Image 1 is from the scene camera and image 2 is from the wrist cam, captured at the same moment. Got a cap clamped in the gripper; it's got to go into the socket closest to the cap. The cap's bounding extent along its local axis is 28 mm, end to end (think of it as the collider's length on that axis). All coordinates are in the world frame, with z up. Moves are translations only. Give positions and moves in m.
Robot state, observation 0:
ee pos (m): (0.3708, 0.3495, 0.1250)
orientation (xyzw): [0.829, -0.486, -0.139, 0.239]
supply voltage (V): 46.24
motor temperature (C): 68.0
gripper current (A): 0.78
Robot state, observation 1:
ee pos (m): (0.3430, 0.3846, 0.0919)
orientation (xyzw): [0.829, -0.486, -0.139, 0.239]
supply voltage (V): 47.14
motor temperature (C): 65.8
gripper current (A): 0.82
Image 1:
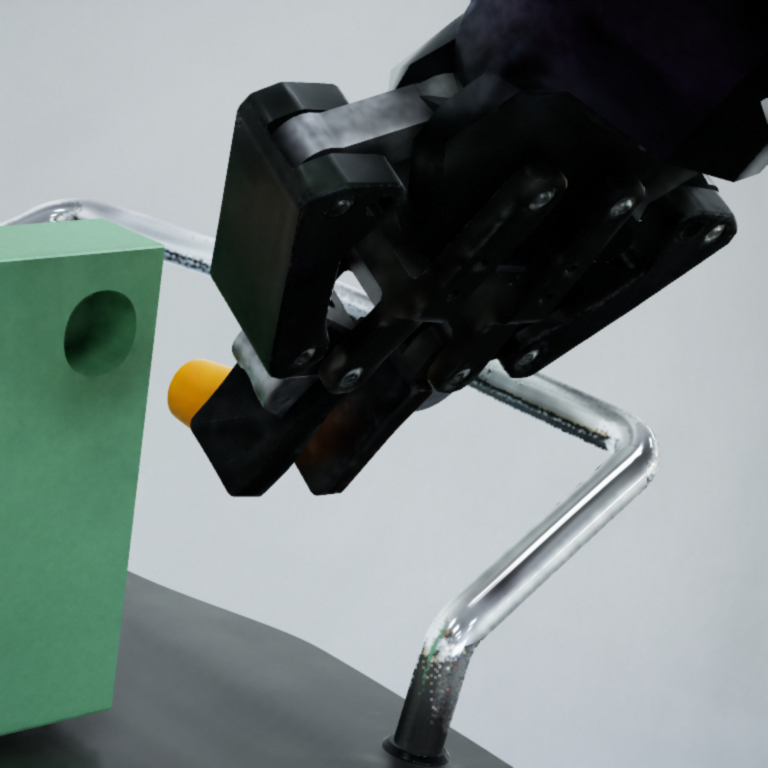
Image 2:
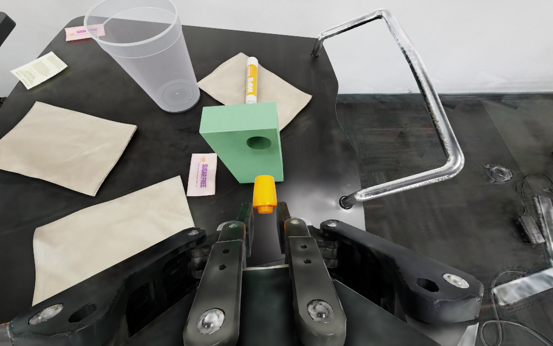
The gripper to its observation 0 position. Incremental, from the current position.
(0.0278, -0.0351, 0.0331)
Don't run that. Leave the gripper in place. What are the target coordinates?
(0.3430, 0.3846, 0.0919)
